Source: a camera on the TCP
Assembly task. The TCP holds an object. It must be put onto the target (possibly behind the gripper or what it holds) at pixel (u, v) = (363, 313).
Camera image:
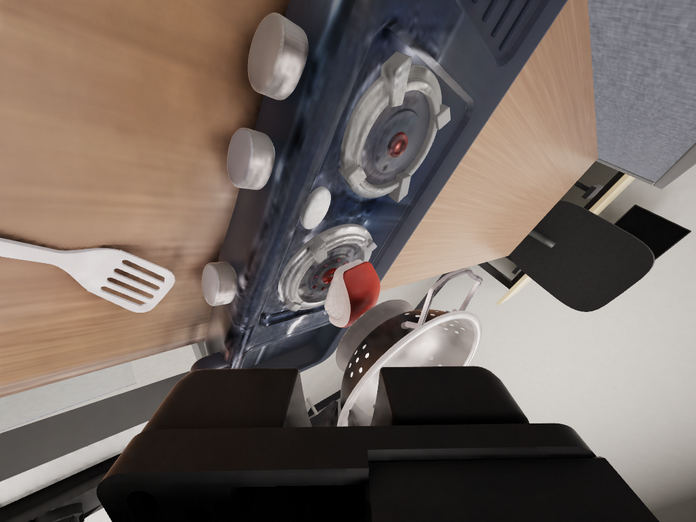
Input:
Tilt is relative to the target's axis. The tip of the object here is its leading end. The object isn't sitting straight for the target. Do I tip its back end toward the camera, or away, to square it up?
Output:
Away

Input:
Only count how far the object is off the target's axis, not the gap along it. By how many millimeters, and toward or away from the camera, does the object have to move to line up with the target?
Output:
6.5 mm away from the camera.

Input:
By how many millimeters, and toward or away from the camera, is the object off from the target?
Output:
6.5 mm toward the camera.

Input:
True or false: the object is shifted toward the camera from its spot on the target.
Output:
True

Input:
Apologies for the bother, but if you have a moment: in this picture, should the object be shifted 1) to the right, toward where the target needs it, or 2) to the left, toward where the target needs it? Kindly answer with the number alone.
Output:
1

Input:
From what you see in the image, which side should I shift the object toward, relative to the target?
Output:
The right
